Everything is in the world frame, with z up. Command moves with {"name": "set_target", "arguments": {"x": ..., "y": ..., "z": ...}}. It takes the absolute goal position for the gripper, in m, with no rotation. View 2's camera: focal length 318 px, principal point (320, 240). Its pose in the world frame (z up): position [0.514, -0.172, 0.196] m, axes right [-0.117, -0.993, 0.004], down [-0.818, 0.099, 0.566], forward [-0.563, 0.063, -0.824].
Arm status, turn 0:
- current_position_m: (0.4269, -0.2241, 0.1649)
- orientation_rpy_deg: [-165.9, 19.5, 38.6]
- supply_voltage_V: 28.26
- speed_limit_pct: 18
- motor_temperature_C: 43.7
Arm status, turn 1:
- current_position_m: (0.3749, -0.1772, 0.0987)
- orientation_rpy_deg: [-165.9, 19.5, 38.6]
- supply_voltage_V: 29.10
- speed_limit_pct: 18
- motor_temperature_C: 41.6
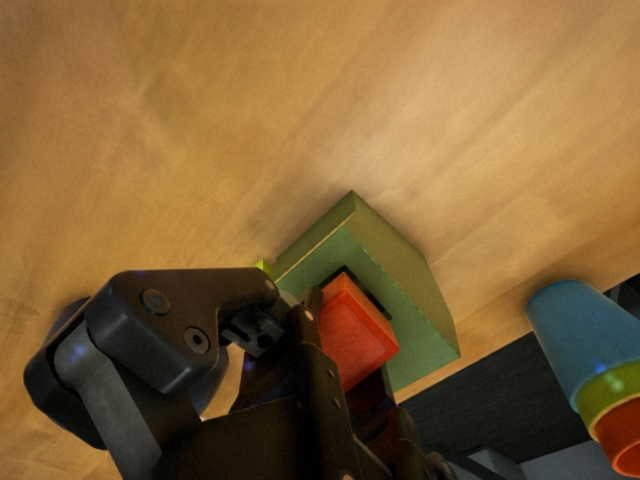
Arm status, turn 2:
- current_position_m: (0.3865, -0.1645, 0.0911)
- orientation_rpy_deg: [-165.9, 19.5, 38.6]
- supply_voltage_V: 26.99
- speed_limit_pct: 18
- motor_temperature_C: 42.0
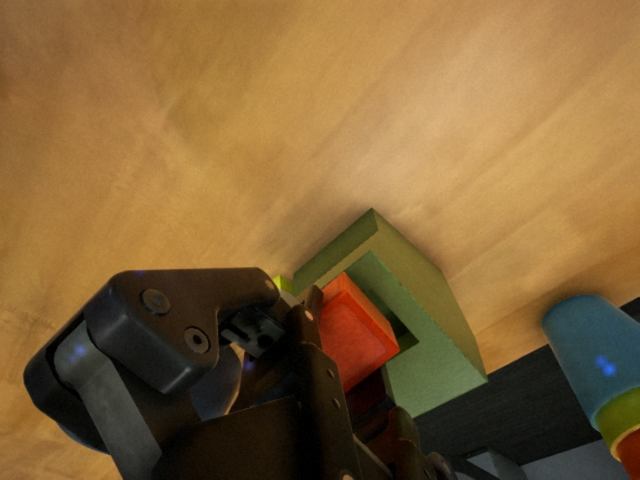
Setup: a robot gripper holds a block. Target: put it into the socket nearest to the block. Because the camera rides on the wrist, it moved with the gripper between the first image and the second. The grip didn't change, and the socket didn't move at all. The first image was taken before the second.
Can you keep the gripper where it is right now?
{"name": "set_target", "arguments": {"x": 0.3865, "y": -0.1645, "z": 0.0911}}
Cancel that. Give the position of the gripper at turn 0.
(0.4269, -0.2241, 0.1649)
